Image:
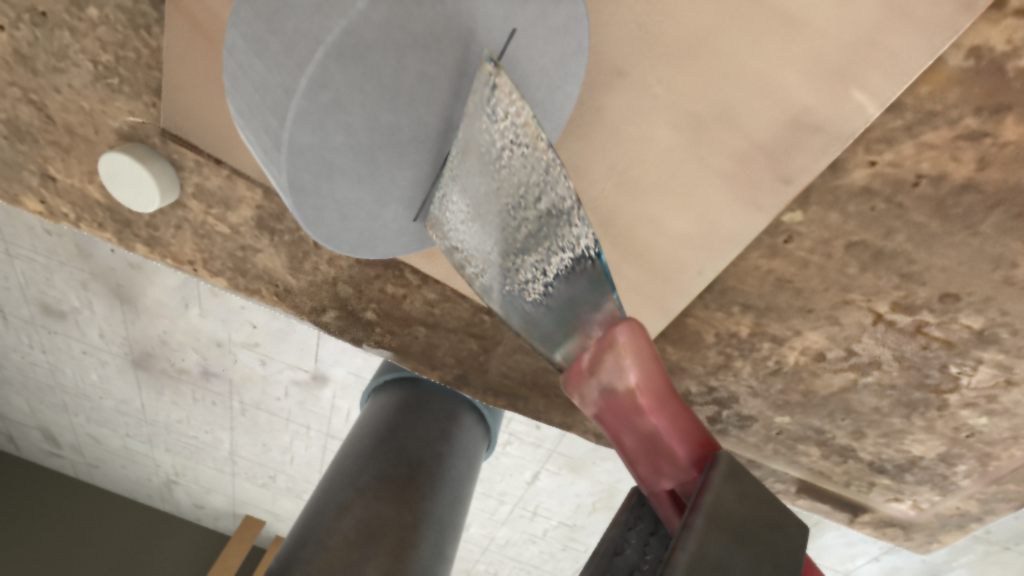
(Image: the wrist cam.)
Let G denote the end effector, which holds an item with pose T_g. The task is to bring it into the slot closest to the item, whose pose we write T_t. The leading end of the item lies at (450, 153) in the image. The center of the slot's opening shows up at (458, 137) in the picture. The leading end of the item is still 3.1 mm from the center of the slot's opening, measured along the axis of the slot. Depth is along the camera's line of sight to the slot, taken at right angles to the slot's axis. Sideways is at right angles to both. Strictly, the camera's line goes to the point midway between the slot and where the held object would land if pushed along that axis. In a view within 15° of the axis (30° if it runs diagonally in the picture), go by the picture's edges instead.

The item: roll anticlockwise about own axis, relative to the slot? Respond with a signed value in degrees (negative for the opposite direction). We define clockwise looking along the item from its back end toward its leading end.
14
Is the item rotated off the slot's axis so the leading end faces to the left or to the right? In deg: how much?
right, 5°
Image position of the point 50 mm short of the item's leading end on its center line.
(525, 257)
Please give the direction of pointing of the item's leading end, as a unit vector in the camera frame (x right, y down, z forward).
[-0.54, -0.78, 0.32]
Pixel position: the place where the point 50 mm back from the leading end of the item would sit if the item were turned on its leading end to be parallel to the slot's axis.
(535, 249)
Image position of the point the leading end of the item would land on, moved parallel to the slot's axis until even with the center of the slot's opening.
(445, 147)
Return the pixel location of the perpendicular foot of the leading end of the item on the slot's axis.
(463, 143)
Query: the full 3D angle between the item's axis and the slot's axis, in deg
5°
